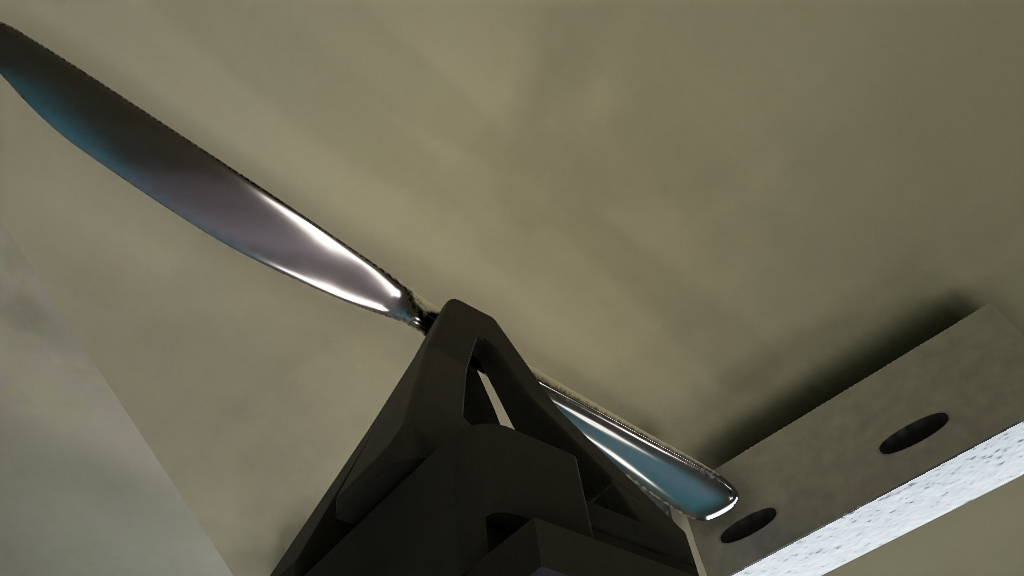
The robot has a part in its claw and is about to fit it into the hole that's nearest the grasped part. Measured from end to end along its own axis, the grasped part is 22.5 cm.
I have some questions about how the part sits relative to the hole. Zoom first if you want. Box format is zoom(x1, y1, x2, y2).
zoom(560, 296, 840, 576)
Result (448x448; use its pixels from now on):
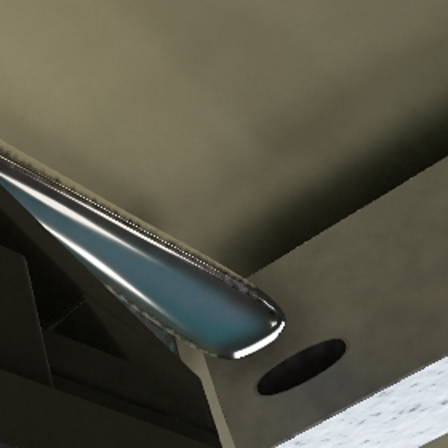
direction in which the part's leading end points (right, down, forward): [0.79, 0.54, 0.30]
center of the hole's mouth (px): x=300, y=367
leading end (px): x=264, y=343
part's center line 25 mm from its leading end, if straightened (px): x=188, y=294
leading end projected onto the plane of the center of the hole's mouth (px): x=279, y=352
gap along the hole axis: 5.3 mm

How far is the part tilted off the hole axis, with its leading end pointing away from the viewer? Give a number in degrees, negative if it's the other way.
-13

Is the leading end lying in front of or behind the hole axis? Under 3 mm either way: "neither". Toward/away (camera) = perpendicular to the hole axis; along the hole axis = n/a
behind

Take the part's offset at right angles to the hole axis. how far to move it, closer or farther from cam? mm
closer, 5.5 mm
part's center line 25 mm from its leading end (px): x=169, y=282
